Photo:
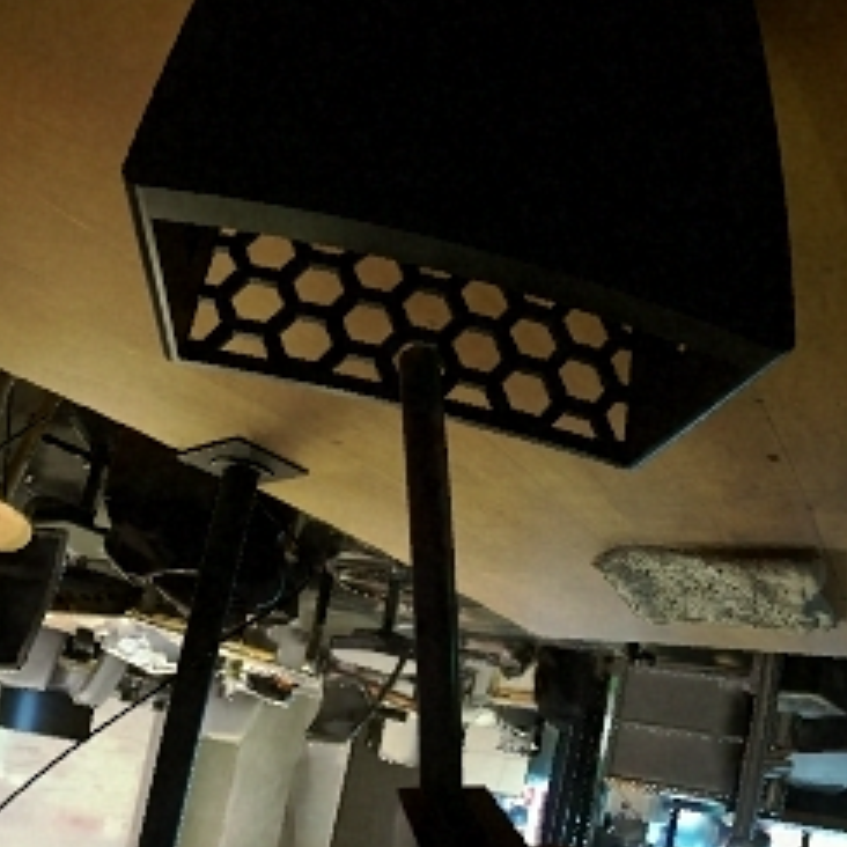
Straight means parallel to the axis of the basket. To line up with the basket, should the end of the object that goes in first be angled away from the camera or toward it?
away

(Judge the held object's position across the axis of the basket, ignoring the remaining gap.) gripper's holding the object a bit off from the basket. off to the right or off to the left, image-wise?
to the left

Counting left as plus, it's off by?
3 mm

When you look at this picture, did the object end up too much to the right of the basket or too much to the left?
left

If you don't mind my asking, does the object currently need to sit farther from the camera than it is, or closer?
farther

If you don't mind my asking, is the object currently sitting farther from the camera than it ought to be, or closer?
closer

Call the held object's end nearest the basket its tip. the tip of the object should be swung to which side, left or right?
right

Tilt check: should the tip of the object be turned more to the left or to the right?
right

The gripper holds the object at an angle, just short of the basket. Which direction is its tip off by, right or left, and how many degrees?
Left, 13 degrees
